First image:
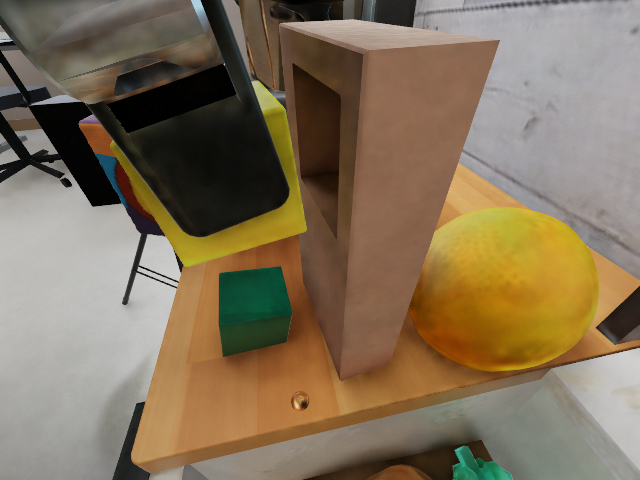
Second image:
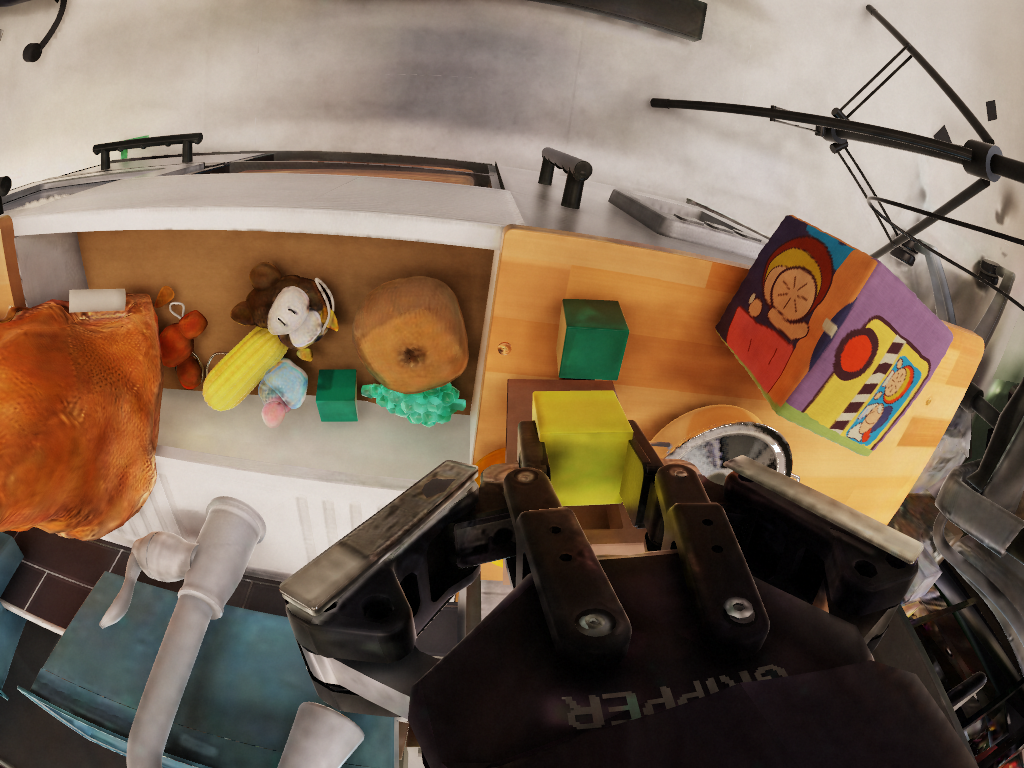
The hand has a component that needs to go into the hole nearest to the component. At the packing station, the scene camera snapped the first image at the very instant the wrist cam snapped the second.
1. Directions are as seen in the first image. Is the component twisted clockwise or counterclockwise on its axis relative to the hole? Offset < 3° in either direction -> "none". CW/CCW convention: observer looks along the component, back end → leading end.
none

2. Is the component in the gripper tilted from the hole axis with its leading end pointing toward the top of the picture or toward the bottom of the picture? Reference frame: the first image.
Up

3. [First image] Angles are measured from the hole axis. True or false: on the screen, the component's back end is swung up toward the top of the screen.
False

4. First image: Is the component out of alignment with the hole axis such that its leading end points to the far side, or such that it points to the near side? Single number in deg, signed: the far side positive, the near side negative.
-1.4

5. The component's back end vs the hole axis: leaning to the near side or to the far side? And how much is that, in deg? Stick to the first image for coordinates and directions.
Far side, 1.4°

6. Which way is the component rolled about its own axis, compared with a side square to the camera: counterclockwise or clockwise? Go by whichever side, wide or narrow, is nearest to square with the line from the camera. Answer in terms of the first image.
Clockwise

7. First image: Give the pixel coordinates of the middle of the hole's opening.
(314, 150)

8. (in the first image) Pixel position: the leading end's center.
(283, 154)

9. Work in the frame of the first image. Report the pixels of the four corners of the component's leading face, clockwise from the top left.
(259, 79), (286, 107), (308, 232), (281, 180)

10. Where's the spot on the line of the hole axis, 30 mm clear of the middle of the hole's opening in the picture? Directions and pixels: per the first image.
(191, 170)

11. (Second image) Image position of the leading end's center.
(574, 480)

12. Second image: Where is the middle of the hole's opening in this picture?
(571, 496)

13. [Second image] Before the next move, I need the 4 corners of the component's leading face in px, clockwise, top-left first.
(530, 459), (606, 457), (622, 504), (536, 507)

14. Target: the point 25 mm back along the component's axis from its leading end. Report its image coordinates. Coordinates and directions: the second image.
(579, 421)

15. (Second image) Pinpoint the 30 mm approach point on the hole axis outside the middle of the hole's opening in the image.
(579, 432)

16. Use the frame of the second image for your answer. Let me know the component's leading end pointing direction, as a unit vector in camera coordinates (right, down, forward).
[-0.01, 0.90, 0.44]

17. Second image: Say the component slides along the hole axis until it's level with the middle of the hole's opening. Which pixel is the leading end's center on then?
(572, 496)

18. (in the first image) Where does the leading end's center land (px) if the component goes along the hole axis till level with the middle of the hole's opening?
(313, 149)

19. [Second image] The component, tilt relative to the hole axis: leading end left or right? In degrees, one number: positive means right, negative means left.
1.2
